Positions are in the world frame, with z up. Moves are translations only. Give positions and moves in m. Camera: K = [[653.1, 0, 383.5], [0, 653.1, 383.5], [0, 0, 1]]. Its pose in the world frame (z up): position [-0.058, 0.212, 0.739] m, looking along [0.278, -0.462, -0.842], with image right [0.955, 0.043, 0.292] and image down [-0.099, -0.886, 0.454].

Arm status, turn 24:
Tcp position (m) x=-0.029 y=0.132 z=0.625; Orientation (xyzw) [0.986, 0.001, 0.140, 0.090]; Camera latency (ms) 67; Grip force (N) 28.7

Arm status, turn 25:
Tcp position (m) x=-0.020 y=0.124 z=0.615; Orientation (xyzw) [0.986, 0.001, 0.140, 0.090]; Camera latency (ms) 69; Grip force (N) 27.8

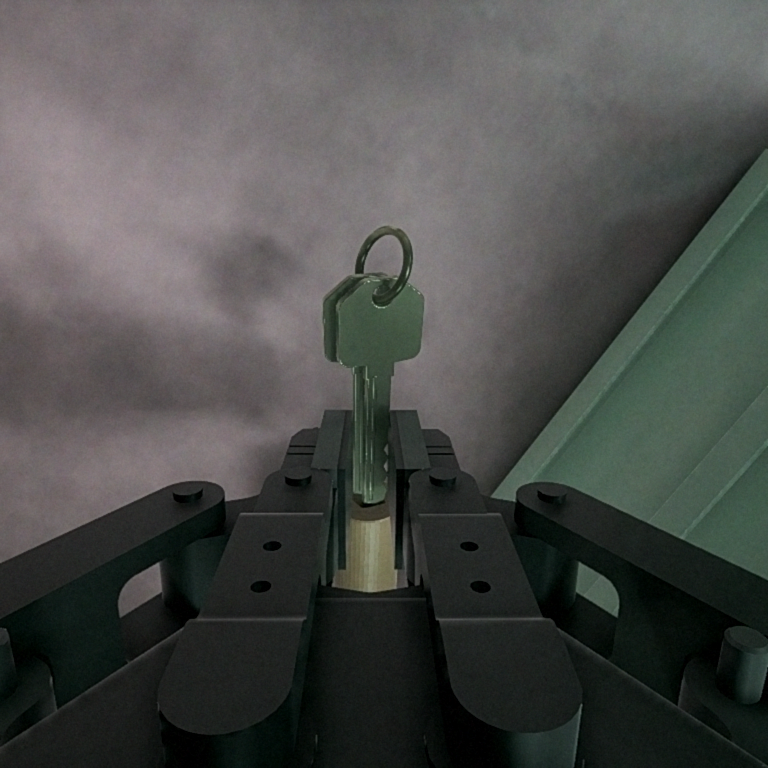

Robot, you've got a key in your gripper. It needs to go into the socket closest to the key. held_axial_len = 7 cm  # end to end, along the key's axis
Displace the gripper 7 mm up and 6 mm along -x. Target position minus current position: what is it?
x=-0.006 y=0.000 z=0.007

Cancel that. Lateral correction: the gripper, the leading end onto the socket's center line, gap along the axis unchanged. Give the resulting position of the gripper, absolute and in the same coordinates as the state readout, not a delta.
x=-0.018 y=0.124 z=0.607

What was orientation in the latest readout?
[0.986, 0.001, 0.140, 0.090]
